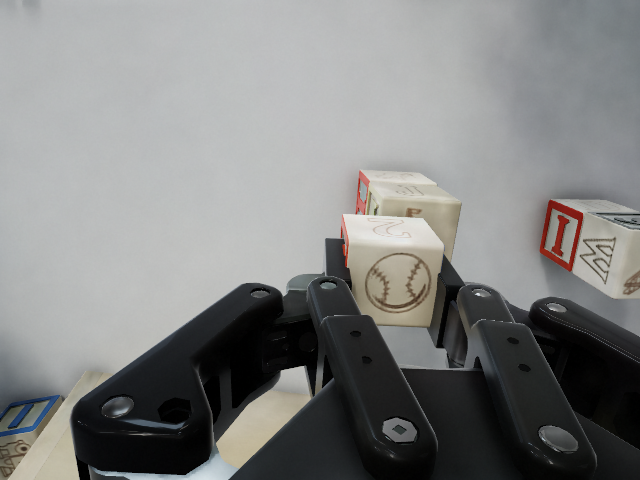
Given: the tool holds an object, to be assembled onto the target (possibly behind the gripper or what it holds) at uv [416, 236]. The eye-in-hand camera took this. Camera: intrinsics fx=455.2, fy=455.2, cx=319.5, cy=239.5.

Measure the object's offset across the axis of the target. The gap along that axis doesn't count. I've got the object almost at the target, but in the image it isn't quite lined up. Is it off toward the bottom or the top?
bottom
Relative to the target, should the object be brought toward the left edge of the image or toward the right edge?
It should be brought toward the right edge.
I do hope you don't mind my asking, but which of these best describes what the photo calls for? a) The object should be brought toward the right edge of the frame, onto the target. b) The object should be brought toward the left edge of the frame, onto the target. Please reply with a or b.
a
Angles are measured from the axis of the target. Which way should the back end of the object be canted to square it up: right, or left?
It should be canted right.
